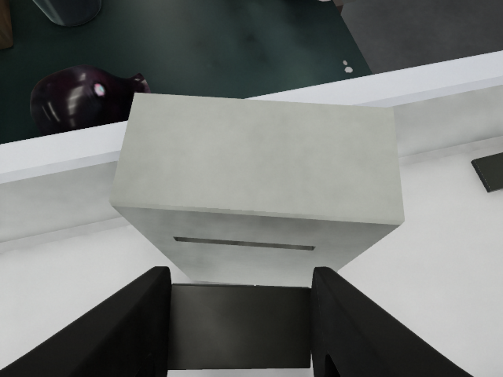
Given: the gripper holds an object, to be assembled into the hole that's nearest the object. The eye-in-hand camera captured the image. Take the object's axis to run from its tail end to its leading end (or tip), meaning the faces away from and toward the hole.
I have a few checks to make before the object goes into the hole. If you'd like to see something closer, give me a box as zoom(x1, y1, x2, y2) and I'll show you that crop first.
zoom(90, 107, 360, 377)
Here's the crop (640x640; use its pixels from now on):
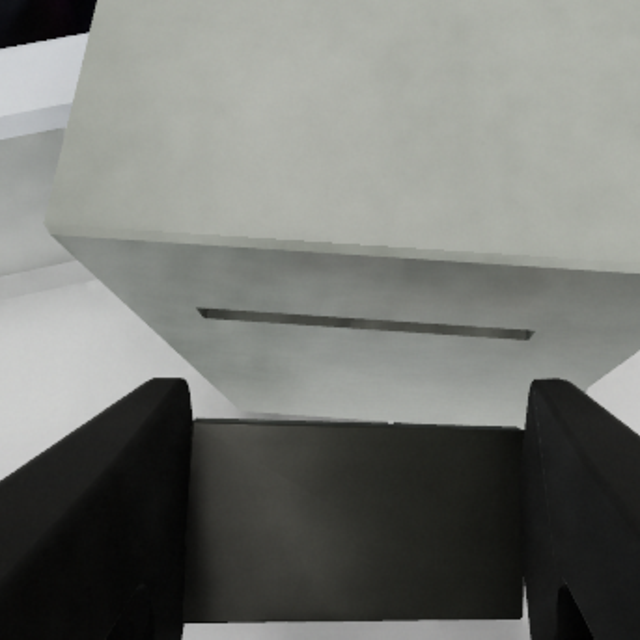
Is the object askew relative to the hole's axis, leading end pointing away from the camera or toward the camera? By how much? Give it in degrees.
13.3 deg toward
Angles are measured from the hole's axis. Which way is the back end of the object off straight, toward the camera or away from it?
Away from the camera, by 13.3°.
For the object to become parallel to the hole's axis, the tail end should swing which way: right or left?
left
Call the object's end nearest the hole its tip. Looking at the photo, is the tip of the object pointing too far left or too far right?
It's pointing too far left.
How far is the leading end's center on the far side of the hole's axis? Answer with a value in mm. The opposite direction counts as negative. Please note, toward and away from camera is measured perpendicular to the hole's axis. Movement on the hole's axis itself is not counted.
0.0
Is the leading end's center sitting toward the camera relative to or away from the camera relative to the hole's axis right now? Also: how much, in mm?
0.0 mm
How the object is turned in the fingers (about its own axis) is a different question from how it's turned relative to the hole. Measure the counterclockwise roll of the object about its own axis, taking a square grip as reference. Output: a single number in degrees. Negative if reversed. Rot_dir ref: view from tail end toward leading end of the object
-9.7
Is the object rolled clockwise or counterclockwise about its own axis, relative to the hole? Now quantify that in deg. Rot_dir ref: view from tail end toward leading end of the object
10.7 deg clockwise
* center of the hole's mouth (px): (365, 324)
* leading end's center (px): (362, 423)
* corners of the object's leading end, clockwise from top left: (192, 417), (517, 426), (527, 430), (191, 420)
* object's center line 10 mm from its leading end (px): (356, 549)
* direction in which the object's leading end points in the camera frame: [0.05, -0.99, 0.16]
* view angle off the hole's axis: 76.5 deg
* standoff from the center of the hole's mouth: 8.5 mm
